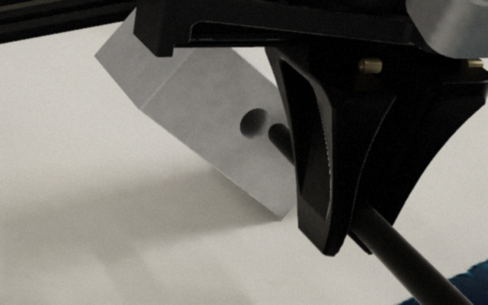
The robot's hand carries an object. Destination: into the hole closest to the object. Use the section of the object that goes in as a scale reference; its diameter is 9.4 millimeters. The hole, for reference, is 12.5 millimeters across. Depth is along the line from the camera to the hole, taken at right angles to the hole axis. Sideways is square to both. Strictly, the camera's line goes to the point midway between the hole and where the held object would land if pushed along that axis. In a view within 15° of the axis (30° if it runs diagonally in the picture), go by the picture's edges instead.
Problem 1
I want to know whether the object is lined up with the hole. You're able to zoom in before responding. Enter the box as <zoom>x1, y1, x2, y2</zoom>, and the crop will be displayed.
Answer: <zoom>210, 90, 310, 190</zoom>
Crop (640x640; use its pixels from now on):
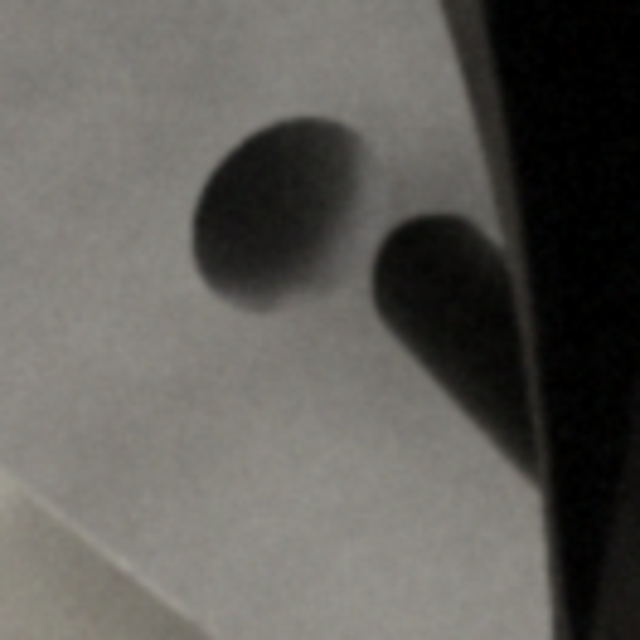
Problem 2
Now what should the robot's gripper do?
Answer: Shift the object 3.6 mm to the left and 6.3 mm nearer to the camera. Then push it straight in.
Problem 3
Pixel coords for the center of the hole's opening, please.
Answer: [290, 216]
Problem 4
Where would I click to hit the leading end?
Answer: [408, 249]
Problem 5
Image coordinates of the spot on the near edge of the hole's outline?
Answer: [228, 153]
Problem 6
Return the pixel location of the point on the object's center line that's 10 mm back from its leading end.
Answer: [481, 324]
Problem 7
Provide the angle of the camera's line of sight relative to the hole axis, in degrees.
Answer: 37
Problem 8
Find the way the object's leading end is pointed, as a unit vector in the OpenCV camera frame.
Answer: [-0.41, -0.45, 0.80]
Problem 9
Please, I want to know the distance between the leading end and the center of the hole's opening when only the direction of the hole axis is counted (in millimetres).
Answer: 1.9
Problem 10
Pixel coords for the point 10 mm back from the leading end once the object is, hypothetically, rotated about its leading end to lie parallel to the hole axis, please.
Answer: [482, 324]
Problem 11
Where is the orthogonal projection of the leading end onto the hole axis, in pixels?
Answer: [304, 230]
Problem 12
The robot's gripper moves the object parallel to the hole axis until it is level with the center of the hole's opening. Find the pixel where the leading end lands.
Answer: [394, 235]
